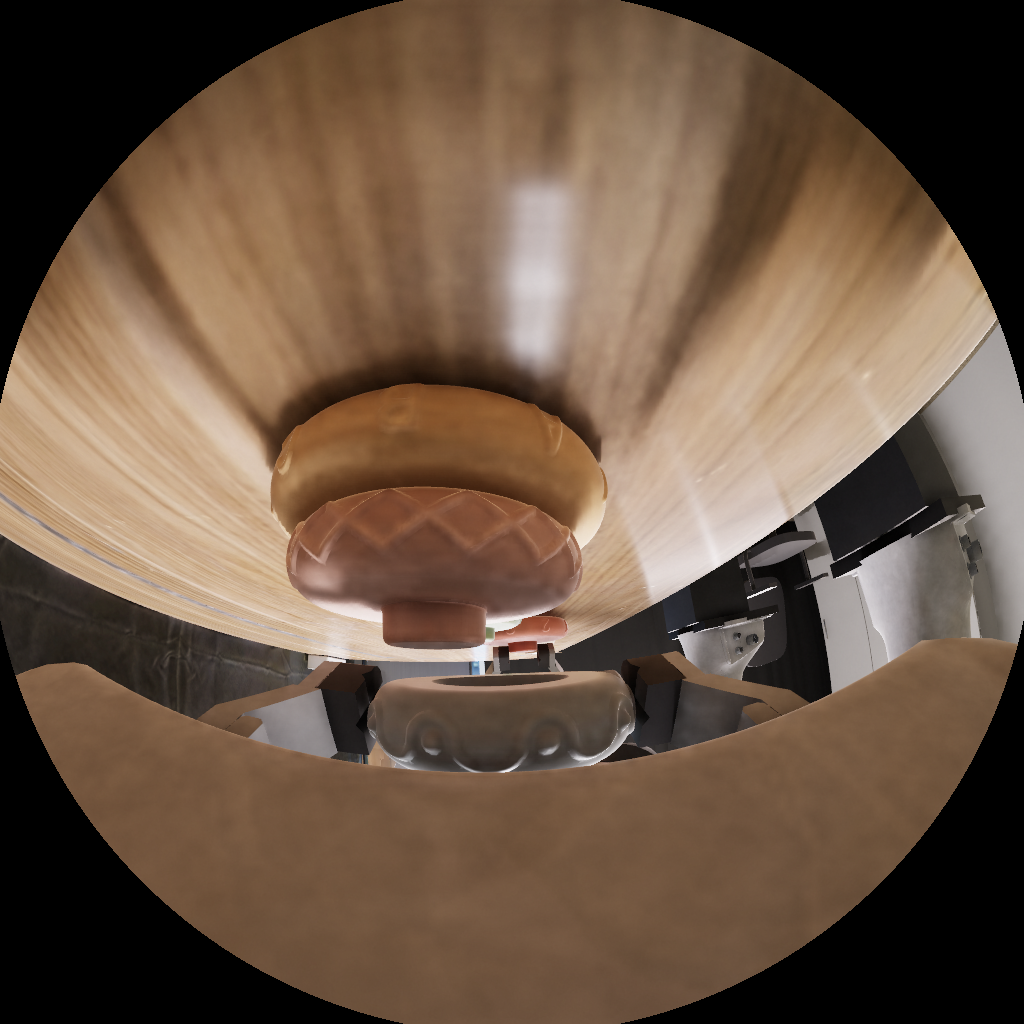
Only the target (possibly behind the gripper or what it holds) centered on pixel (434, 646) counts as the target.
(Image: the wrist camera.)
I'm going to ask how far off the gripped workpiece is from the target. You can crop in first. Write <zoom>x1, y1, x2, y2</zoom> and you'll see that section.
<zoom>280, 510, 640, 870</zoom>
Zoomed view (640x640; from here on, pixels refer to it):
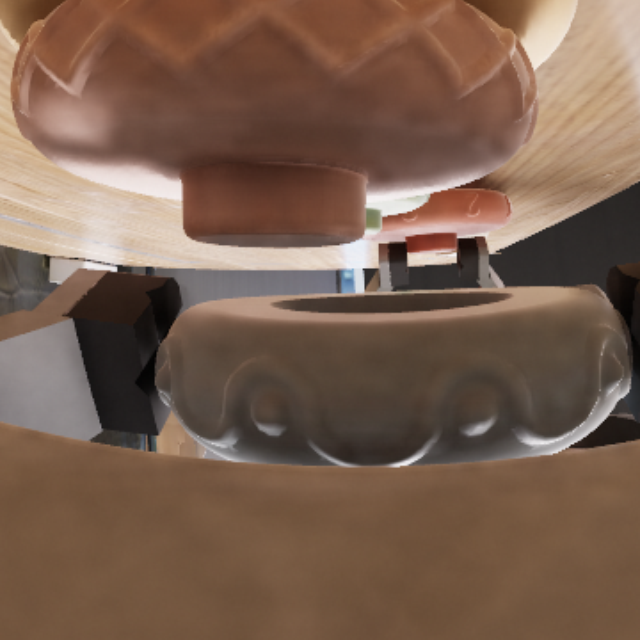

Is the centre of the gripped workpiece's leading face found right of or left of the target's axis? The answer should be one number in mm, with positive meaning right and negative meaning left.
15.7

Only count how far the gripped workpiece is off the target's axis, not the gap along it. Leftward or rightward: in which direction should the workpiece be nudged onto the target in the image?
Leftward

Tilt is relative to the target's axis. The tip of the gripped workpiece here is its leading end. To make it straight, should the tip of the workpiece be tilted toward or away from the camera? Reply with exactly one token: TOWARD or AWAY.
AWAY

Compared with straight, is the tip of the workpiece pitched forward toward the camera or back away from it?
The tip is pitched forward toward the camera.

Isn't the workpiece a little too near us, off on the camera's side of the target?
Yes

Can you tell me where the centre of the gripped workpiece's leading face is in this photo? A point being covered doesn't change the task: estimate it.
x=391, y=301

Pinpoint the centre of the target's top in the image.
x=274, y=242

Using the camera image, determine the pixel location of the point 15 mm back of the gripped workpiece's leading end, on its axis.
x=396, y=408

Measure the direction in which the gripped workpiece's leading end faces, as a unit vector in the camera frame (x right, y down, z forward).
[-0.05, -0.93, 0.38]

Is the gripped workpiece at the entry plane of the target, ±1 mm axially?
no

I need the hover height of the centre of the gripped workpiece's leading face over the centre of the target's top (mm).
8.9

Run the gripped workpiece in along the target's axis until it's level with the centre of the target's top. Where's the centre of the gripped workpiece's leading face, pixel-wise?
x=388, y=237

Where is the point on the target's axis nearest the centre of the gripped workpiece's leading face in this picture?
x=276, y=304

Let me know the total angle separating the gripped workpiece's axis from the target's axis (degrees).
4

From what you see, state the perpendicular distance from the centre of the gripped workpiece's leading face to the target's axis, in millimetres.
16.2
